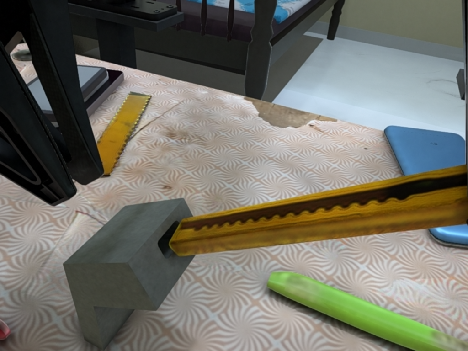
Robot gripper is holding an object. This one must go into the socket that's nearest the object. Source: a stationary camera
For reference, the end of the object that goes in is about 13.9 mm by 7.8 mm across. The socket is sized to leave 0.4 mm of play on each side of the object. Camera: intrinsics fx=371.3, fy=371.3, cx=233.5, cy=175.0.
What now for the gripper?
Tilt the object's tail end 4° down in the image and 4° away from the camera, pivoting on its leading end. Twist it 10° clockwise, as seen from its tail end. Move the object 1 mm down in the image and 3 mm toward the camera. Then push it straight in.
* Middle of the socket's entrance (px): (171, 239)
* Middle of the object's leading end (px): (179, 237)
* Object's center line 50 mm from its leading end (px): (294, 219)
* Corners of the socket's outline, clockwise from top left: (176, 218), (186, 235), (166, 261), (156, 243)
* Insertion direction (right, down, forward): [-0.84, 0.14, 0.53]
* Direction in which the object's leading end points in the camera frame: [-0.79, 0.20, 0.57]
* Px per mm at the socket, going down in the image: 2.6
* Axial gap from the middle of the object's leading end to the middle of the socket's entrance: 1 mm
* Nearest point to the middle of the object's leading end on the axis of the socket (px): (174, 239)
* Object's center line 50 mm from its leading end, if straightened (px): (300, 229)
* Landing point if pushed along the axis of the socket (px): (176, 237)
